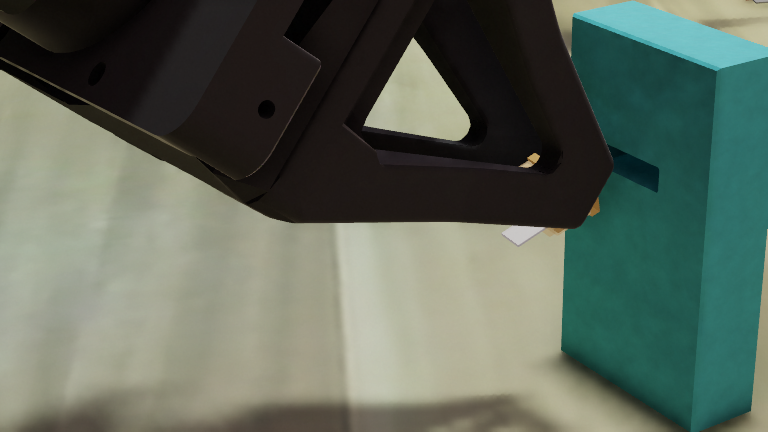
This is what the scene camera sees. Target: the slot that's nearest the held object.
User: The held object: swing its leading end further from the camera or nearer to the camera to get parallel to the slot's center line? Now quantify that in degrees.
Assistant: 7° further
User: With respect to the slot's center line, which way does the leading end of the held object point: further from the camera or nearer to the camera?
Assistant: Nearer
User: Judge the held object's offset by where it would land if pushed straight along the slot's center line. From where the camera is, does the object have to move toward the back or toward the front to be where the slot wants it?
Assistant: back
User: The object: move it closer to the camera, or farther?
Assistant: Farther
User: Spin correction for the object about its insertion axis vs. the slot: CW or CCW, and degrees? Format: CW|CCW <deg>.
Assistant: CCW 9
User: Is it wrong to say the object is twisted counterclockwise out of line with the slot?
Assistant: Yes
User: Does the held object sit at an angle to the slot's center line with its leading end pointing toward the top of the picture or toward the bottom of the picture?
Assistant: Up
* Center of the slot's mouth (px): [625, 165]
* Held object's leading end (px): [566, 181]
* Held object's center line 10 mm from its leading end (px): [526, 207]
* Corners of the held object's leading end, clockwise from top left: [533, 152], [598, 194], [600, 212], [536, 169]
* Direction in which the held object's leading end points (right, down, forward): [0.79, -0.50, 0.36]
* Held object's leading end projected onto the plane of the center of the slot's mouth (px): [628, 164]
